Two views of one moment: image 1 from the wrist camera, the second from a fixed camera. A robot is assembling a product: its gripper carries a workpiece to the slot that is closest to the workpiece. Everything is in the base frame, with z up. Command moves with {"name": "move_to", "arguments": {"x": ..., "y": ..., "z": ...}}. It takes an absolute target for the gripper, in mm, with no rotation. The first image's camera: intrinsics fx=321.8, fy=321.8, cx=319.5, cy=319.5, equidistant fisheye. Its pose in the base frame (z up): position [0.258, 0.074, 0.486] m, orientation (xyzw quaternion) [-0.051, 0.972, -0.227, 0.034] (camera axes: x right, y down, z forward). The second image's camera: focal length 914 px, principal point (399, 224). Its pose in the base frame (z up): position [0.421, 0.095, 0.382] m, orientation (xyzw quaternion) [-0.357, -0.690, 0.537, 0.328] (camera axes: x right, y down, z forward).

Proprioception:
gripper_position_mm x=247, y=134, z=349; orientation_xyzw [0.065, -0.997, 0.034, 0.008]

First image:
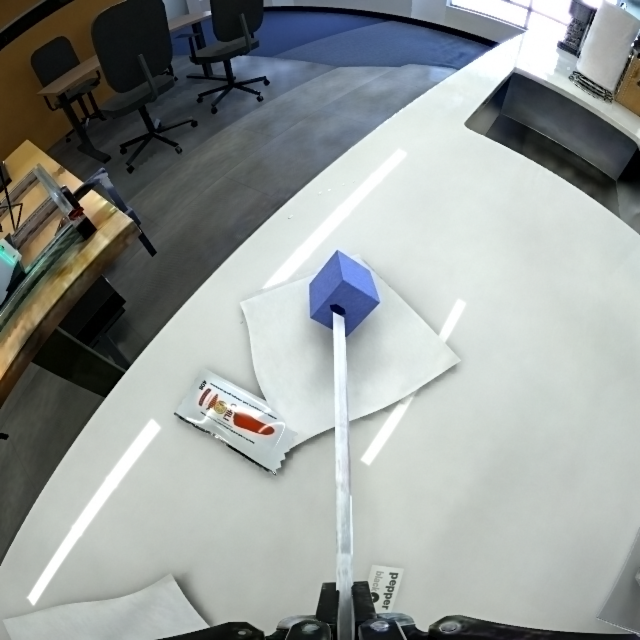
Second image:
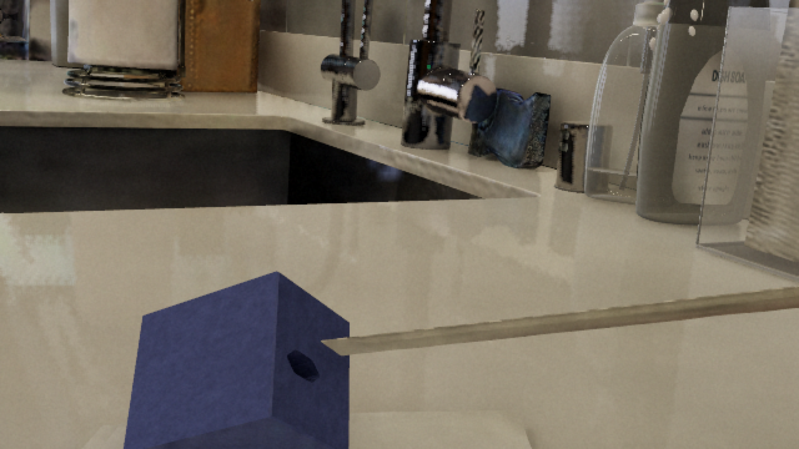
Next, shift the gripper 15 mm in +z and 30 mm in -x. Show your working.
Now at x=247, y=134, z=349
Move by x=-30, y=0, z=15
x: 247 - 30 = 217
y: 134 + 0 = 134
z: 349 + 15 = 364
Final answer: {"name": "move_to", "arguments": {"x": 217, "y": 134, "z": 364}}
